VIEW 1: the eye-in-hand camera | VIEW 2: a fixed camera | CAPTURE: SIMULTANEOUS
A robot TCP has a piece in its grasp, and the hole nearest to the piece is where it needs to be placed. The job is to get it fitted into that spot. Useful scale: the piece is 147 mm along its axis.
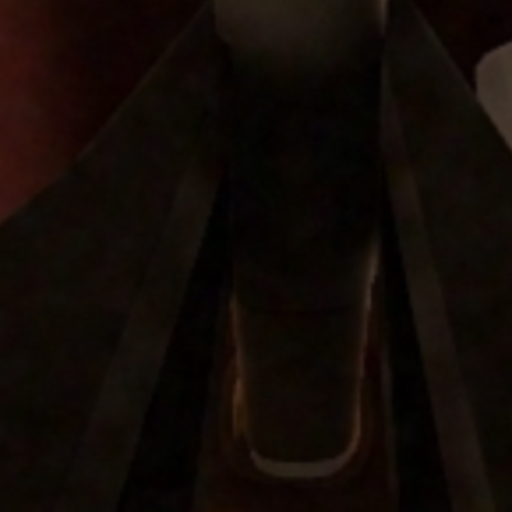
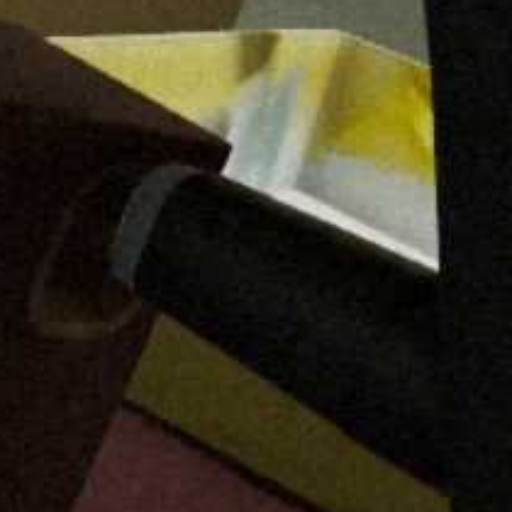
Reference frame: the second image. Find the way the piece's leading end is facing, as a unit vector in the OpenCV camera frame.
[-0.78, -0.43, 0.45]

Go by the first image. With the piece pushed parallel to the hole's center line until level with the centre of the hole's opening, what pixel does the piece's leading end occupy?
(298, 448)

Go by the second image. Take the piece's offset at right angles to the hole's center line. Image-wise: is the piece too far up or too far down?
Too far up

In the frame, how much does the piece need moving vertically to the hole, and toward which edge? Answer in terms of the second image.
4.3 mm, toward the bottom edge

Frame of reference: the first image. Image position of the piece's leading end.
(301, 428)

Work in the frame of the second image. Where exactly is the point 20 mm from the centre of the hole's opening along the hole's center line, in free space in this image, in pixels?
(281, 363)

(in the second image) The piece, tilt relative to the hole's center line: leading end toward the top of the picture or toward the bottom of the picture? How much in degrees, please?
2.8 degrees down

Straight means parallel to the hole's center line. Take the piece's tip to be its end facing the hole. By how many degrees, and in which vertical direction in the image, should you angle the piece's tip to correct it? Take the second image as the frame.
2.8° up

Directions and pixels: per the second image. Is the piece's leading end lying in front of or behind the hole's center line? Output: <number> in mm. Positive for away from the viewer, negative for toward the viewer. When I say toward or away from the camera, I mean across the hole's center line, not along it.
-1.6

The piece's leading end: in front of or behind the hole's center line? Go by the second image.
In front

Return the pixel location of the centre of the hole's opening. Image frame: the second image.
(109, 252)

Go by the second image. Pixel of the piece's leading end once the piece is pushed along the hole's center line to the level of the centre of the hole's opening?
(127, 204)

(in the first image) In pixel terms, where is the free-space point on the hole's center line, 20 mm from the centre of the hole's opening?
(316, 271)

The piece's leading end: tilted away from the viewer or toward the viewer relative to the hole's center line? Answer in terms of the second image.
Toward

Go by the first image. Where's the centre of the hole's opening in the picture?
(296, 407)

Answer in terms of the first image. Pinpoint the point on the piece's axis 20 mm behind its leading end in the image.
(302, 290)

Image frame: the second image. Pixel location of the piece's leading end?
(152, 219)

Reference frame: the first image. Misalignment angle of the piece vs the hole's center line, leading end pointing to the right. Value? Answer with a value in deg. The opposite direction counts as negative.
+5.4

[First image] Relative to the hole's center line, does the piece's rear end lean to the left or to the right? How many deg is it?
5.4 degrees left

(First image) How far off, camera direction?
4.5 mm too close to the camera.
